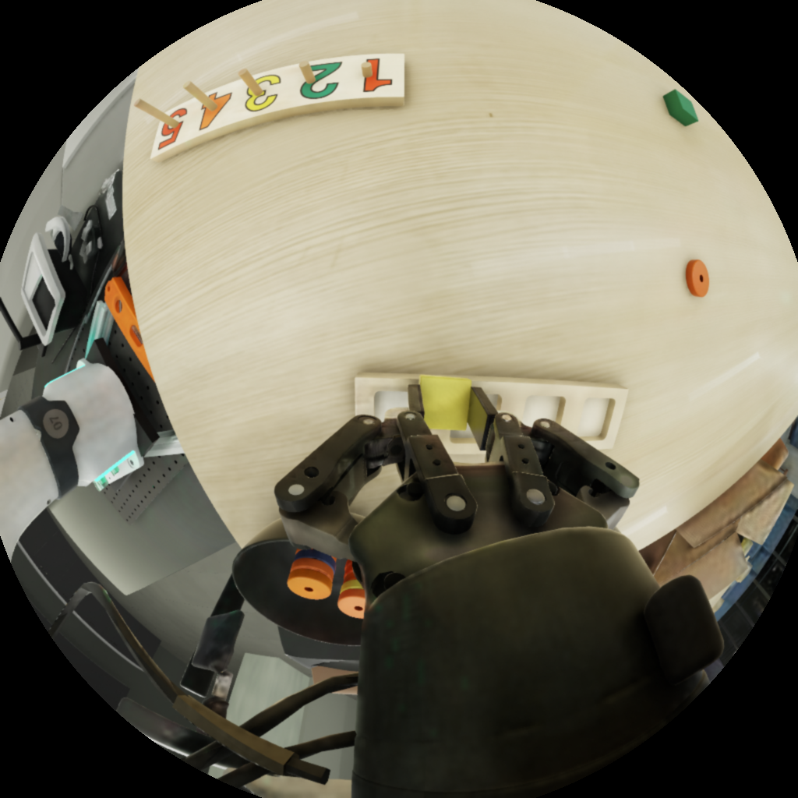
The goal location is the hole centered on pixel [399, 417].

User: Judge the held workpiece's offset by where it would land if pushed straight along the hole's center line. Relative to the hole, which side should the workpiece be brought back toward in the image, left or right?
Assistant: Left
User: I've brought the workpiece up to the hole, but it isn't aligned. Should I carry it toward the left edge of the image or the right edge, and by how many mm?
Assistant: The left edge, 28.4 mm
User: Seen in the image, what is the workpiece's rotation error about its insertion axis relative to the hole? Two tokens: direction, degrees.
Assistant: clockwise 2
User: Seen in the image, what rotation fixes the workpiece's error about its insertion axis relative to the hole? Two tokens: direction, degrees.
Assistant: anticlockwise 2
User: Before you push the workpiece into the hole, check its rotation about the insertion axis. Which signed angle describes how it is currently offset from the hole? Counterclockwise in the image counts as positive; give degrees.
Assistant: -2°
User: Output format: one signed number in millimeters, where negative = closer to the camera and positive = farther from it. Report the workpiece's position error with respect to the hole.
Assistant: -8.7
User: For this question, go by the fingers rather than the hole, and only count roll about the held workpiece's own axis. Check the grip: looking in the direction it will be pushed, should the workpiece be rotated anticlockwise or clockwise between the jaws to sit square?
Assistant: It should be rotated anticlockwise between the jaws.
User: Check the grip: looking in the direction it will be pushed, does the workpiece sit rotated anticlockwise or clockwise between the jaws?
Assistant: It sits rotated clockwise between the jaws.
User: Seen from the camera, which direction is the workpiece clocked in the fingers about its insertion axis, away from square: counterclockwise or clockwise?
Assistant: clockwise
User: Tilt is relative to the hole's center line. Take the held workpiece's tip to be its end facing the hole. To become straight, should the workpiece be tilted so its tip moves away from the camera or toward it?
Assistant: It should be tilted so its tip moves toward the camera.
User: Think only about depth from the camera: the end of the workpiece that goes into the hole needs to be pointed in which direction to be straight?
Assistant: Toward the camera
